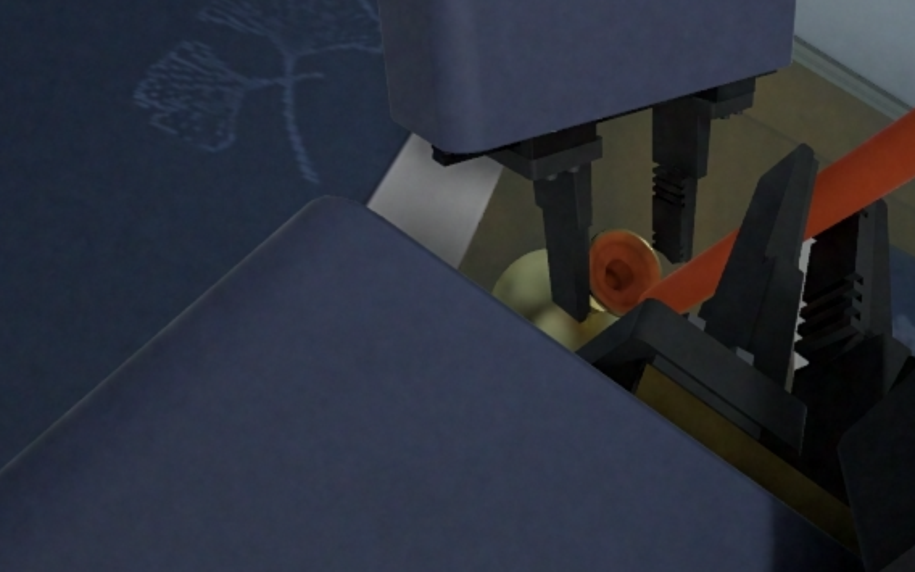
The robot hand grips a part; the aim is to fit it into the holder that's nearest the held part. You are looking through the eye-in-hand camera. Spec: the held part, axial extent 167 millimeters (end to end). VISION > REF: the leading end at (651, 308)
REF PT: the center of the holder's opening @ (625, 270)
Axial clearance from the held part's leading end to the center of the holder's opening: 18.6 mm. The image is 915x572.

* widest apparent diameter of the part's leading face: 36 px
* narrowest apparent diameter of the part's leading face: 29 px
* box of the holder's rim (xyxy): [588, 232, 659, 312]
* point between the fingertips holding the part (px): (821, 191)
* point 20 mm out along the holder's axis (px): (650, 252)
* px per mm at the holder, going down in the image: 2.7
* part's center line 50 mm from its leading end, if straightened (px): (740, 258)
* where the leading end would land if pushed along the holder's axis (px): (626, 323)

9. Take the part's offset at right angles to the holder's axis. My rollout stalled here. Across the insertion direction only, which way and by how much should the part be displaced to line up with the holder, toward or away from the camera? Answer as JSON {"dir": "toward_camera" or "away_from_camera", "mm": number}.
{"dir": "away_from_camera", "mm": 10.6}

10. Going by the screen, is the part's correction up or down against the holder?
The correction is up on the screen.

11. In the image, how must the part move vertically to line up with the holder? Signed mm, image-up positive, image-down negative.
+16.0 mm

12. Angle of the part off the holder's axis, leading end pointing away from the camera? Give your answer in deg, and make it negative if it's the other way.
2.2

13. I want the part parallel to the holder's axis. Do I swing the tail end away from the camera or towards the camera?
away

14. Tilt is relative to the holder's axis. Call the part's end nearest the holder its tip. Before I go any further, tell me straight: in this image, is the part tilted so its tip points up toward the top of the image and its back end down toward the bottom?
No

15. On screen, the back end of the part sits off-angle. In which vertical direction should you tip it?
Down
